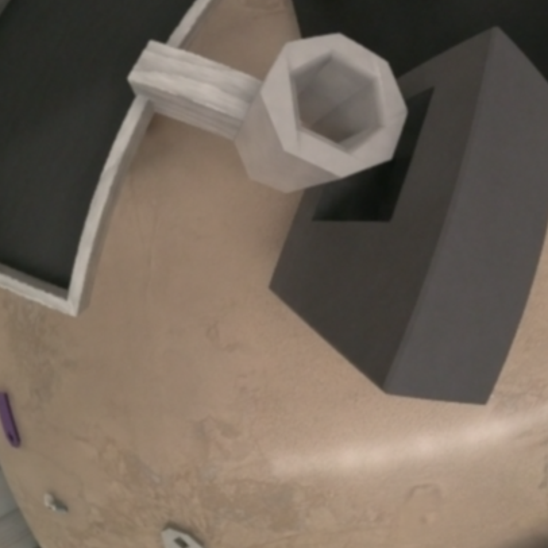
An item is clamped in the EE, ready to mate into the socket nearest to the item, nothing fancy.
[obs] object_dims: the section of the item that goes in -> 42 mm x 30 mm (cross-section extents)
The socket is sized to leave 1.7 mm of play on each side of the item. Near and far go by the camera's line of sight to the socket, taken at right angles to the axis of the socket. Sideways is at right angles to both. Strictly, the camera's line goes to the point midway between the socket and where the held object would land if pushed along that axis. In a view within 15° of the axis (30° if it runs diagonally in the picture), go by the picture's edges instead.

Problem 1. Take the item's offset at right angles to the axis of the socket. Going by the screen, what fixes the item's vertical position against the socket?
Bring it lower
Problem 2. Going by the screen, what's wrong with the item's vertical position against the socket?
It's high
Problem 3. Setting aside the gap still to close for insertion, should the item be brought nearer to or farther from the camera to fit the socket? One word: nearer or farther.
nearer
